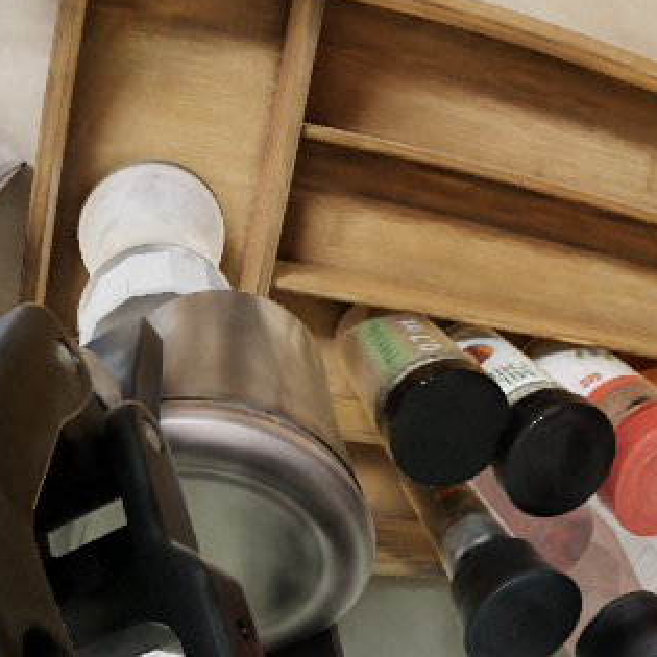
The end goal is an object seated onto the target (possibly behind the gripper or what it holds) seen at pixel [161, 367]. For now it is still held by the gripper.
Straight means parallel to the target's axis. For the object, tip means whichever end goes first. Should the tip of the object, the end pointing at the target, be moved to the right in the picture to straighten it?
No
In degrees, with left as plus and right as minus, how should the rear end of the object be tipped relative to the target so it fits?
-12°
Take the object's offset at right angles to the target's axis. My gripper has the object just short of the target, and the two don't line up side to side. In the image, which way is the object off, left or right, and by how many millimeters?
Right, 15.1 mm
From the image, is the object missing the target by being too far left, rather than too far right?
No
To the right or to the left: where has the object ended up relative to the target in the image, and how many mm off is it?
To the right, 15.1 mm
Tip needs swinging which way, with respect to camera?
Away from the camera.
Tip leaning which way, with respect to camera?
Toward the camera.
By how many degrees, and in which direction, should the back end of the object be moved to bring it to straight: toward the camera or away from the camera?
11°, toward the camera
